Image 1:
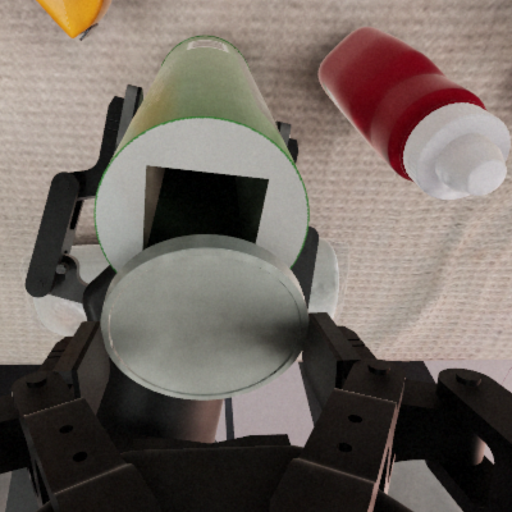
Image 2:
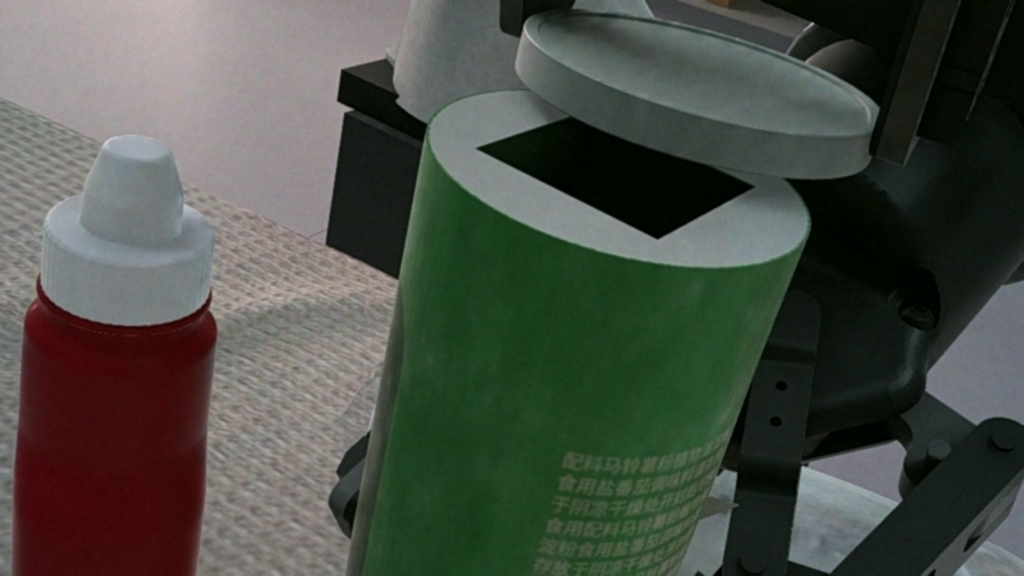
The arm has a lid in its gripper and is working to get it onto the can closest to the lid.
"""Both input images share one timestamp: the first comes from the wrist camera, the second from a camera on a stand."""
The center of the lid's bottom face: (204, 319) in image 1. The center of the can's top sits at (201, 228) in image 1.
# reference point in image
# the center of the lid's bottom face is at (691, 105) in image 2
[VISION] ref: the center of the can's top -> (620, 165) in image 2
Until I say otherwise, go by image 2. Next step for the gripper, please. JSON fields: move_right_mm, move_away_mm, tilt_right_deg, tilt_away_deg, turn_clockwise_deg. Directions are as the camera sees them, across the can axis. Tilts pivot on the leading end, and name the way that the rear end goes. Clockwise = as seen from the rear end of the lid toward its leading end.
{"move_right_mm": -9.2, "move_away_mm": -32.6, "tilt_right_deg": 0, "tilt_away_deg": -3, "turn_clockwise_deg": 0}
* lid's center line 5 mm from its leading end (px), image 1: (204, 329)
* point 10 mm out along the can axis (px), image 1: (201, 244)
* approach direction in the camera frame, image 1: [0.01, -0.58, 0.81]
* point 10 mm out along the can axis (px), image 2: (635, 110)
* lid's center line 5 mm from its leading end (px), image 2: (699, 80)
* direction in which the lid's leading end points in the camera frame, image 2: [-0.22, 0.88, 0.43]
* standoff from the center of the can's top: 3 mm
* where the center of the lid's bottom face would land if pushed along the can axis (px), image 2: (687, 119)
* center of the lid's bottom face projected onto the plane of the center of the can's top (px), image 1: (204, 314)
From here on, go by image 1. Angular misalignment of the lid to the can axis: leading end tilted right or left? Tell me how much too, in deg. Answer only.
1 deg left
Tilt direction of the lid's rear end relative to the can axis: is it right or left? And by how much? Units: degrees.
1 deg right
